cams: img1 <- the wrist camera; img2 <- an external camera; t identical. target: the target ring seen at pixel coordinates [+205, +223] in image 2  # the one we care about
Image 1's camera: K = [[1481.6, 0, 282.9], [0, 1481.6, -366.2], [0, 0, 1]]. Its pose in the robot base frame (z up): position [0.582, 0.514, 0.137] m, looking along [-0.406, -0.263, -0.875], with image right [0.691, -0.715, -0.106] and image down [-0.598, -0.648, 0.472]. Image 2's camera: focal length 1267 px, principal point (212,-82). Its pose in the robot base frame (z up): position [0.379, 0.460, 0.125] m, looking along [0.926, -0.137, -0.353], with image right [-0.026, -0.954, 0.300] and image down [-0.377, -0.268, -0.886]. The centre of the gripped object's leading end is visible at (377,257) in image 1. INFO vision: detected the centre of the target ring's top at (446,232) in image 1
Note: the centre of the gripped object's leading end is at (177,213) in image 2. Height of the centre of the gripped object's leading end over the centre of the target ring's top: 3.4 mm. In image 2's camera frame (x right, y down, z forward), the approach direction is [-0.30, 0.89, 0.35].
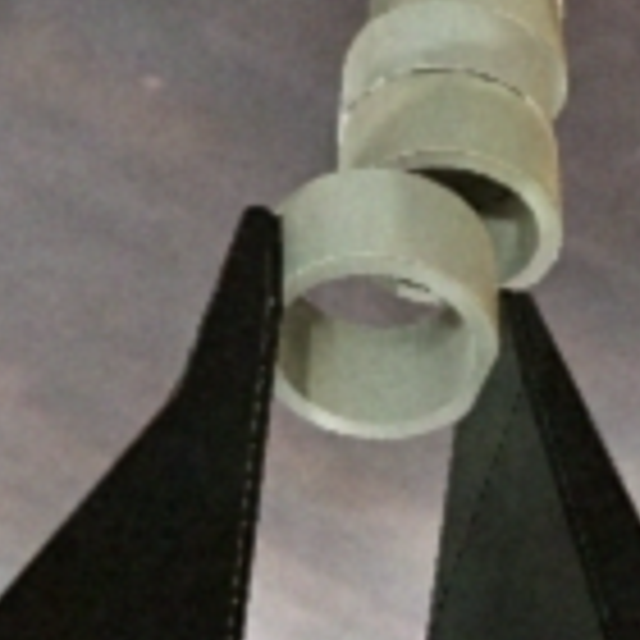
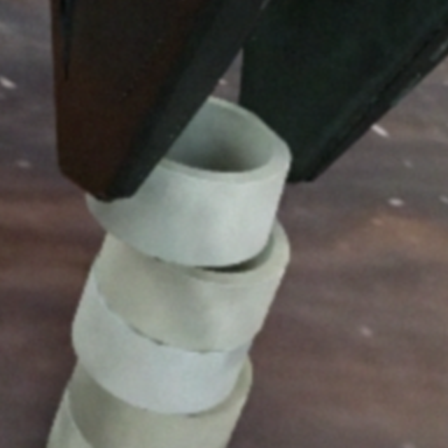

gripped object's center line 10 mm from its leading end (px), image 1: (374,347)
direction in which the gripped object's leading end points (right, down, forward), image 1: [0.09, -0.38, 0.92]
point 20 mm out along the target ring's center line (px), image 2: (258,80)
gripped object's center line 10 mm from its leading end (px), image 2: (198,135)
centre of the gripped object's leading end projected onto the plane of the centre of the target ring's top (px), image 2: (168,237)
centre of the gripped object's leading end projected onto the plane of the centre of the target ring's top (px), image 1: (379,227)
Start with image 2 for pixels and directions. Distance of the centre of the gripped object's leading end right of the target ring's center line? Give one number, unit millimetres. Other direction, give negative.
-3.4
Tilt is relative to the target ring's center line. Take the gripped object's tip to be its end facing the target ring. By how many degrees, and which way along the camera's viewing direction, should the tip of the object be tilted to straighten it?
4° away from the camera
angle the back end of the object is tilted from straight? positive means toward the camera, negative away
-4°
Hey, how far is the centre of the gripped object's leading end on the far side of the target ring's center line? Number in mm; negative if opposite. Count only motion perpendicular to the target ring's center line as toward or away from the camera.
-5.3
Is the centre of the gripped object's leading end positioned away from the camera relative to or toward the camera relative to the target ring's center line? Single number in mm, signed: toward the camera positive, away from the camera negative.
5.3
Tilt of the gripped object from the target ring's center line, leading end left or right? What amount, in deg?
right, 4 deg
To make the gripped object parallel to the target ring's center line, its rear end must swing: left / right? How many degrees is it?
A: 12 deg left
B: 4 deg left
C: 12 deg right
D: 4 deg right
D
